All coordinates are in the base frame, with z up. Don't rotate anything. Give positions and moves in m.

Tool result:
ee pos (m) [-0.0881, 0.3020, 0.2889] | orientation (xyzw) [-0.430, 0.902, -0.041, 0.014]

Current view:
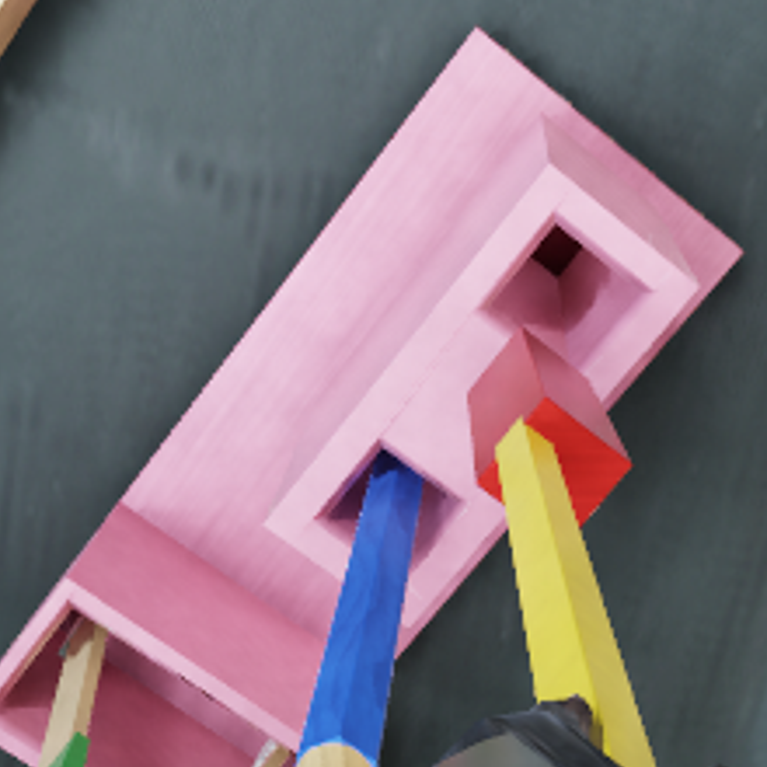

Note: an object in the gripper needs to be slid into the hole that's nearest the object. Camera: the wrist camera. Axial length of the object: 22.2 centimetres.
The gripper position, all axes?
[-0.0881, 0.3020, 0.2889]

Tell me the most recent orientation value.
[-0.430, 0.902, -0.041, 0.014]
